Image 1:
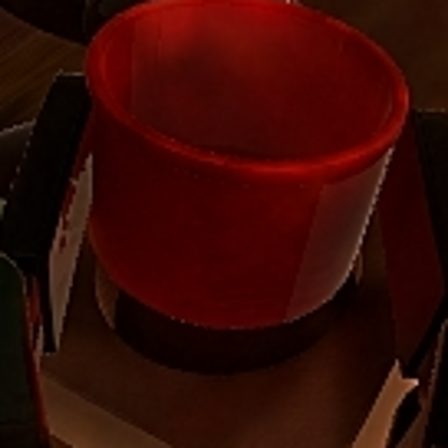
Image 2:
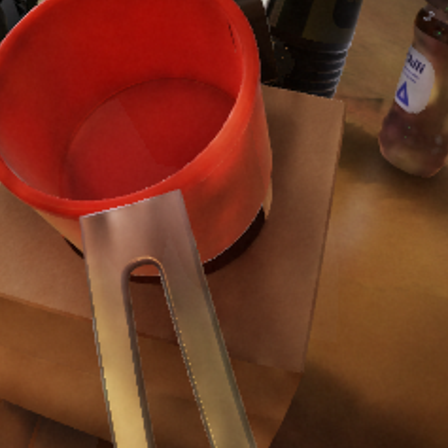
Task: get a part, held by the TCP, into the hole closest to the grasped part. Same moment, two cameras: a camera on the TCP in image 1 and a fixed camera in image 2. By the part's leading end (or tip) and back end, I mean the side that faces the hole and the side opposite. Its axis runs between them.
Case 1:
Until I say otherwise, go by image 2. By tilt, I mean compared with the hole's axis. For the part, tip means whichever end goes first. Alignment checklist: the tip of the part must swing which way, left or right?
left

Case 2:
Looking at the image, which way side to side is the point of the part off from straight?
Right

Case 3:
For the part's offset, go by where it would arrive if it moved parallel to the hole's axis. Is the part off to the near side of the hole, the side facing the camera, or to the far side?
near

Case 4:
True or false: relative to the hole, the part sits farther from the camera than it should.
False

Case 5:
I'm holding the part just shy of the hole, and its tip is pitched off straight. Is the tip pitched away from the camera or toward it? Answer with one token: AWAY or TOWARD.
AWAY
